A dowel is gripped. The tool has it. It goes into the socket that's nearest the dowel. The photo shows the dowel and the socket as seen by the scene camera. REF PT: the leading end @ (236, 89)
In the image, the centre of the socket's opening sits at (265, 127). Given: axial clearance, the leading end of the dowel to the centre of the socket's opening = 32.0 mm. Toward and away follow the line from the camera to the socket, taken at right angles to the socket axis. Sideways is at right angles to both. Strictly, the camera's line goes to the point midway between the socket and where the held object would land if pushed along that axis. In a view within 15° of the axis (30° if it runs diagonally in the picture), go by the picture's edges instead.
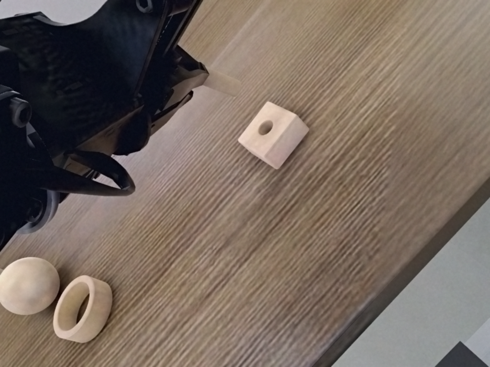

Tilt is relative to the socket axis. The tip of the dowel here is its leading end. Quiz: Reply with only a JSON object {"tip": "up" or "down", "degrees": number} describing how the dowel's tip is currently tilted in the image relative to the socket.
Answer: {"tip": "up", "degrees": 20}
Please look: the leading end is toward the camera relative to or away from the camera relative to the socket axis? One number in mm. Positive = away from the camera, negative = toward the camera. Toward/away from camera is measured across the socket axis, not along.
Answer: 0
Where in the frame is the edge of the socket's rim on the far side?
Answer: (261, 123)
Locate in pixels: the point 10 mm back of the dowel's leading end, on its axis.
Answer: (220, 82)
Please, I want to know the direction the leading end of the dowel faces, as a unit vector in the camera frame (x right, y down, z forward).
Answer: [0.81, 0.21, 0.56]
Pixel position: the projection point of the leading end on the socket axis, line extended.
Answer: (231, 93)
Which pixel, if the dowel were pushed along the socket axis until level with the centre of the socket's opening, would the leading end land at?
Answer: (270, 122)
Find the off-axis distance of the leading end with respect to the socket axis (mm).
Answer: 4
